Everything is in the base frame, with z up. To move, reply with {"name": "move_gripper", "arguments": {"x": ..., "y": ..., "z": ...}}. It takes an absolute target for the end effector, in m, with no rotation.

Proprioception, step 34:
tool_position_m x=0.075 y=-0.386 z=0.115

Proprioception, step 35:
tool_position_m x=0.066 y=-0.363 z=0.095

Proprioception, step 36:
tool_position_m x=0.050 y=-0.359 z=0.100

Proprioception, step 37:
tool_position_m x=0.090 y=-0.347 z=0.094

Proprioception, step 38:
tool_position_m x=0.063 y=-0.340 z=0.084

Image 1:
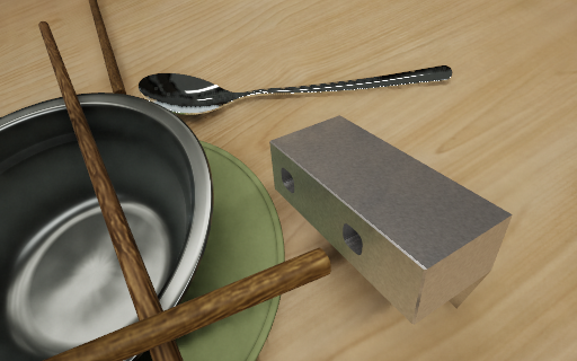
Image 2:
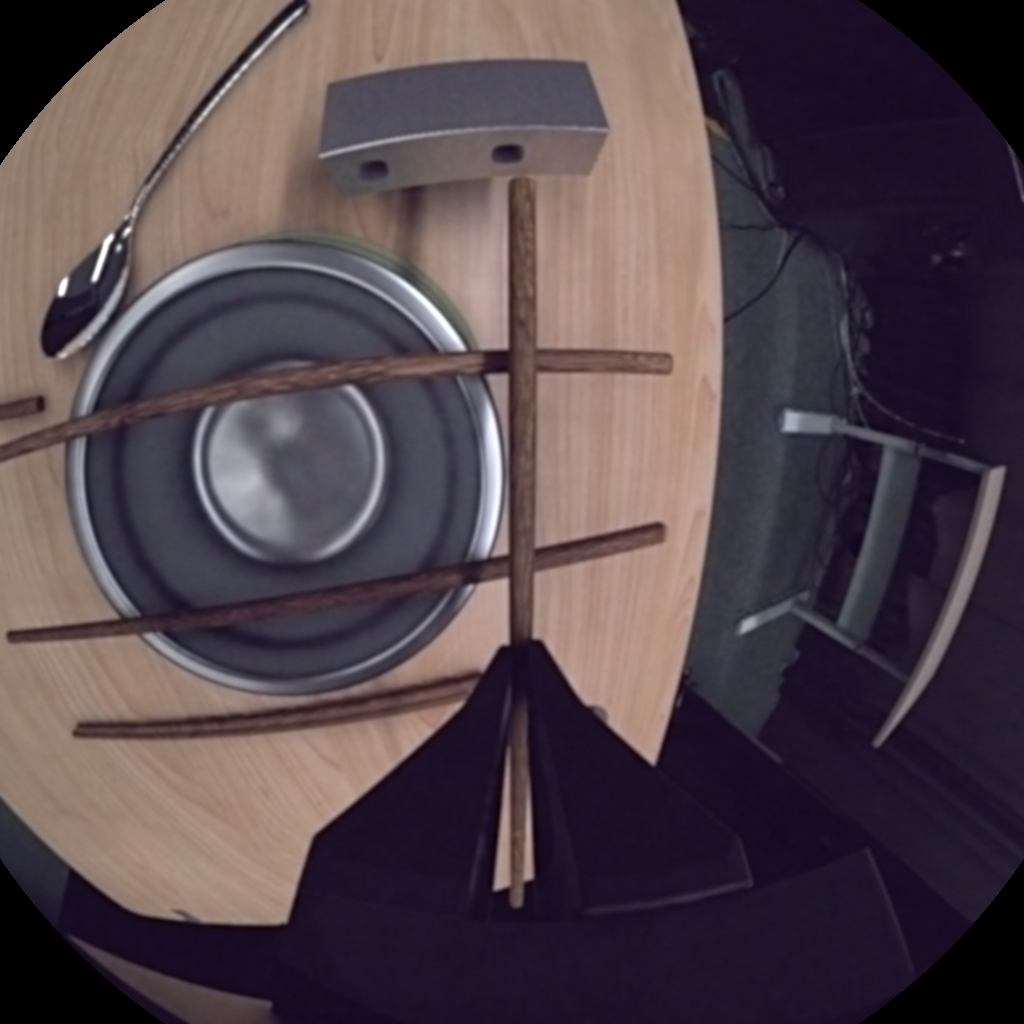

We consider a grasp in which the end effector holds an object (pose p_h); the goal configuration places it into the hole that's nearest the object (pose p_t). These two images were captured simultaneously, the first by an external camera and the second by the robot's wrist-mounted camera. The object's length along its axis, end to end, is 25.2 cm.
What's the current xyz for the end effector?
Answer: x=0.063 y=-0.340 z=0.084
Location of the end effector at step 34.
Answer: x=0.075 y=-0.386 z=0.115
